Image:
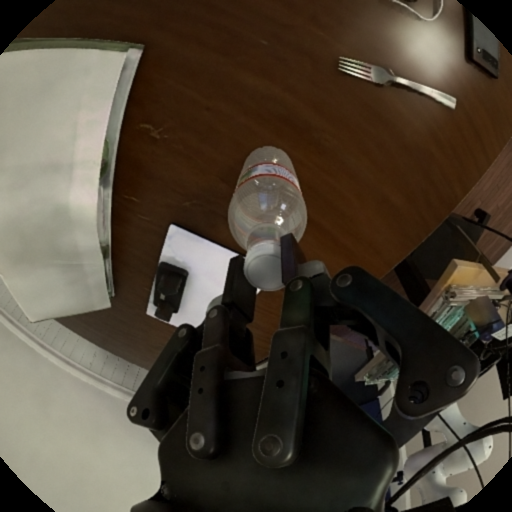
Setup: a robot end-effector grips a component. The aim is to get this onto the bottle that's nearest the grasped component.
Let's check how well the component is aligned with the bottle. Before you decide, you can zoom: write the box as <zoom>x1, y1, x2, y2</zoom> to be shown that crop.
<zoom>220, 220, 320, 320</zoom>
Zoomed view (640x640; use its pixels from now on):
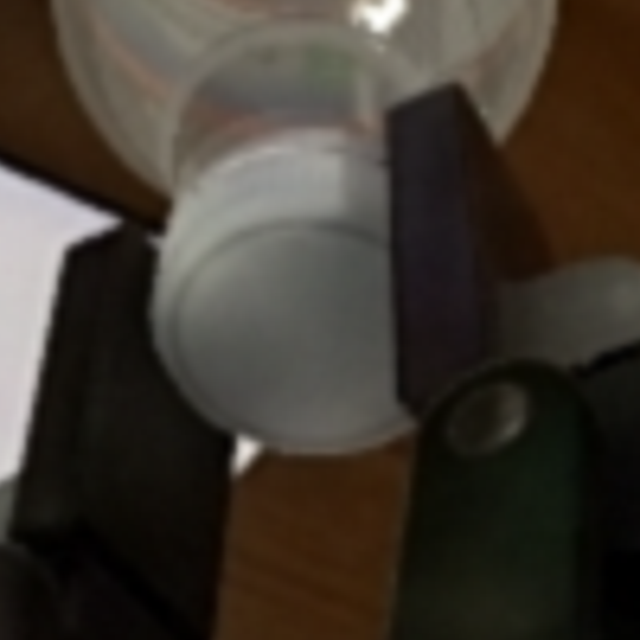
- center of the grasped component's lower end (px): (318, 264)
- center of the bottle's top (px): (298, 213)
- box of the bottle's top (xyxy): [170, 106, 425, 309]
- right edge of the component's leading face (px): (473, 272)
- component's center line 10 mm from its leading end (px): (310, 328)
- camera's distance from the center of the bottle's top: 13.9 cm
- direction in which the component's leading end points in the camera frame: [0.12, -0.53, 0.84]
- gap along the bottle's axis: 0.008 m
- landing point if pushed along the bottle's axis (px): (318, 211)
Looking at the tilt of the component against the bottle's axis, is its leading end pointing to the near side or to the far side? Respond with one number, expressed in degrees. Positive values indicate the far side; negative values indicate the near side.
6
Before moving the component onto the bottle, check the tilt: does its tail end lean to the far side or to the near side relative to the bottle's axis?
near side
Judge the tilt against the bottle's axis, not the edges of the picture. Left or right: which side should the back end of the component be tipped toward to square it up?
Right
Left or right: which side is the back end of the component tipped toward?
Left
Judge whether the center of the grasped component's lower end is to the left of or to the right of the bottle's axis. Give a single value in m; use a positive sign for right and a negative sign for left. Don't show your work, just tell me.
0.002
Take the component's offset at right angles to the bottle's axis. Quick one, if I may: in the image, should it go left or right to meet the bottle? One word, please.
left
